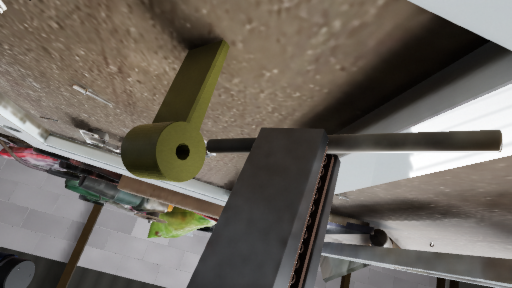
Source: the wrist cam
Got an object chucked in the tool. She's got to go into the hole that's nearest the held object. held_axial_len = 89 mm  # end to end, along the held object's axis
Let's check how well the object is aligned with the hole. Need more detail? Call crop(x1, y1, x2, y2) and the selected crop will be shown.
crop(170, 90, 280, 200)
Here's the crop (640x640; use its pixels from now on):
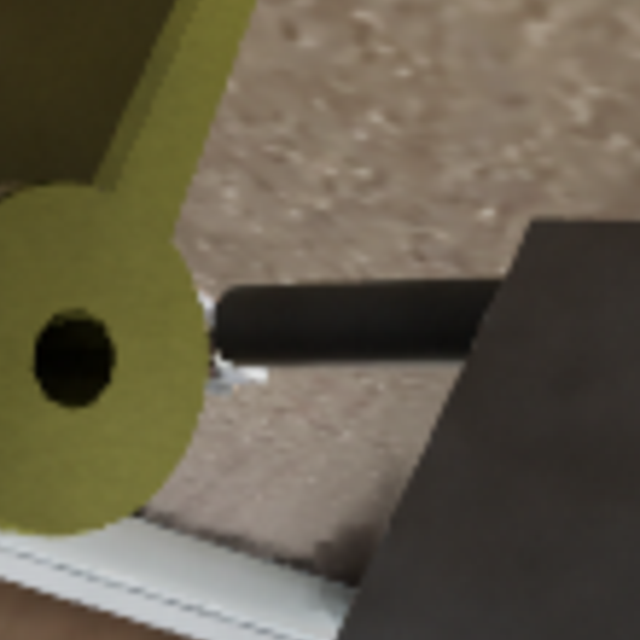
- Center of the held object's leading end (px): [235, 326]
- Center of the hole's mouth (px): [74, 359]
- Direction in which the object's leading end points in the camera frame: [-0.85, 0.02, 0.52]
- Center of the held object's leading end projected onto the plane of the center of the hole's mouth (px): [103, 327]
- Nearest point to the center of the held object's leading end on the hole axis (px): [206, 361]

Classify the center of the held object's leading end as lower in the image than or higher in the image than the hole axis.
Higher

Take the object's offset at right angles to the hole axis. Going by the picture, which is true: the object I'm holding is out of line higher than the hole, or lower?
higher

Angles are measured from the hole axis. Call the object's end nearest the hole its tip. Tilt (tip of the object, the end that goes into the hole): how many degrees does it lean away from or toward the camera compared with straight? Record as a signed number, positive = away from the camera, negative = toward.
-8°

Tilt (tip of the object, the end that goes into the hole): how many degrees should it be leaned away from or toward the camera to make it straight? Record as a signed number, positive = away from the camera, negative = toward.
8°

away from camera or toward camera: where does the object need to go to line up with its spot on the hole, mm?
toward camera, 2.5 mm

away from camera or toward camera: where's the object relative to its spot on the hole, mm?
away from camera, 2.5 mm
